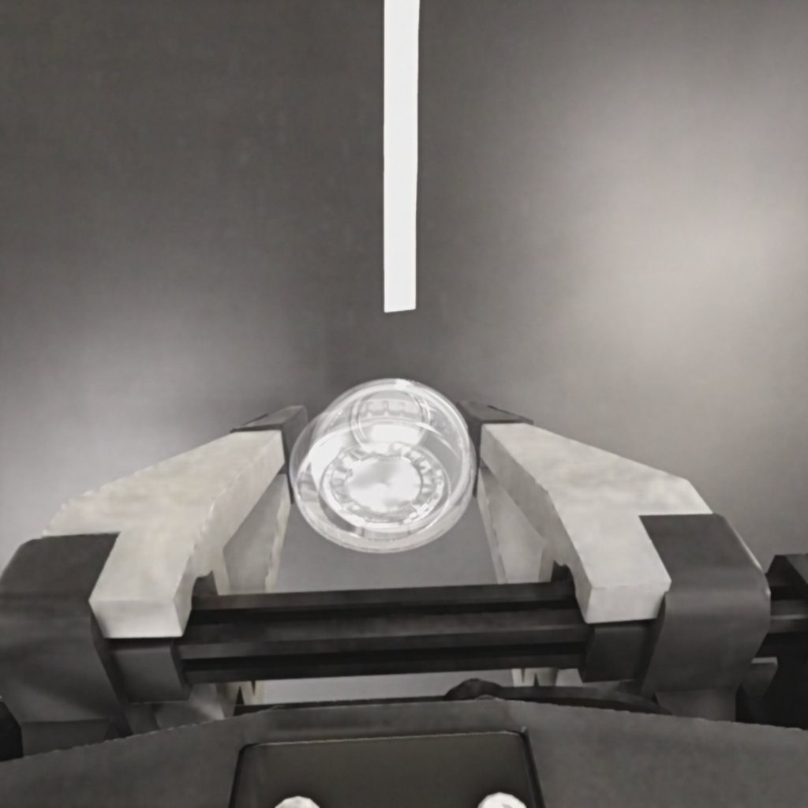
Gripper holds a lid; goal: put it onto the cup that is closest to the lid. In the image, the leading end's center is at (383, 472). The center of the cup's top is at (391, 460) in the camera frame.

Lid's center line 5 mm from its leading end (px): (384, 485)
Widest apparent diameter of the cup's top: 166 px
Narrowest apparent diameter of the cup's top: 154 px
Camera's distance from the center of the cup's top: 15.3 cm
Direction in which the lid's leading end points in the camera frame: [-0.05, -0.54, 0.84]
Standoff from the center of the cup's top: 7 mm
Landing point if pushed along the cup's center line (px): (383, 462)
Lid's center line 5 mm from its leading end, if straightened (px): (383, 480)

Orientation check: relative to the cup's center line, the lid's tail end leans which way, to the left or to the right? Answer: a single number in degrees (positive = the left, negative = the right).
-1

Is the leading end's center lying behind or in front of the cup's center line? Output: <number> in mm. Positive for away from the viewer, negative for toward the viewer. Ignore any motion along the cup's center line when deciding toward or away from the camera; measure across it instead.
0

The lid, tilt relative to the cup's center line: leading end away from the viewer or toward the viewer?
Toward
